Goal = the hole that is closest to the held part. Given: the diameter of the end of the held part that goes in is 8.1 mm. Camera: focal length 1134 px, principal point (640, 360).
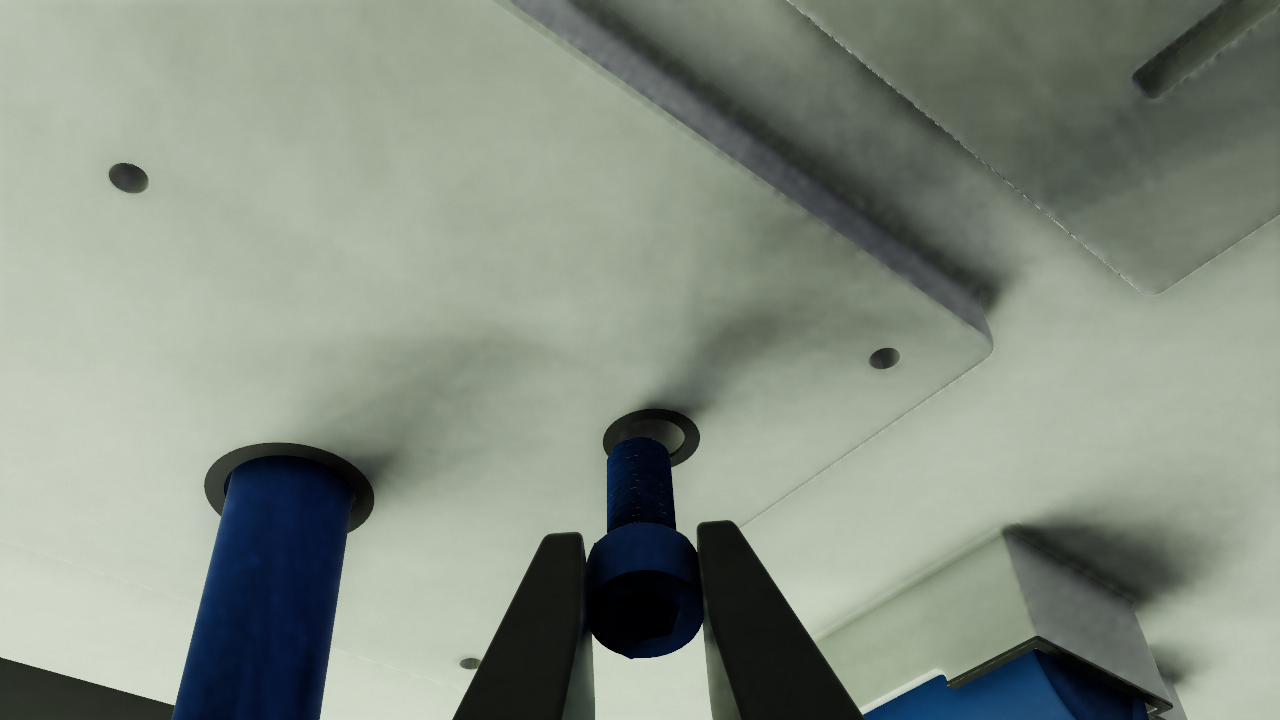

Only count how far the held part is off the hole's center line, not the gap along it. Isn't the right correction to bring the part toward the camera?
No

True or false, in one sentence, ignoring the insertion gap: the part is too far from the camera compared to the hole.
False, it is not too far from the camera.

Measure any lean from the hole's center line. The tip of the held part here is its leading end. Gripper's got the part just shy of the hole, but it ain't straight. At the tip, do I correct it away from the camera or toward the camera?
Toward

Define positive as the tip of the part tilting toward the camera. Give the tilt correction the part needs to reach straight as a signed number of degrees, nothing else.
16

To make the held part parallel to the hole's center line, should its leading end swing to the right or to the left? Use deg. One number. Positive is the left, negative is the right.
1

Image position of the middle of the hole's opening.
(651, 441)

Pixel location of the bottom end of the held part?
(638, 460)

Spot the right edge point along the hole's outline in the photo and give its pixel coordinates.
(685, 438)

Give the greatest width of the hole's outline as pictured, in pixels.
67 px

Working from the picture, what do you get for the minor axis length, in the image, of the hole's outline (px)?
43 px

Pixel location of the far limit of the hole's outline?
(652, 462)

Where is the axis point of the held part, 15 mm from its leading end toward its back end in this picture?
(641, 535)

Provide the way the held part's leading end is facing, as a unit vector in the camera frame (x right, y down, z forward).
[-0.03, -0.50, 0.87]

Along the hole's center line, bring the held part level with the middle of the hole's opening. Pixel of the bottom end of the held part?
(636, 431)
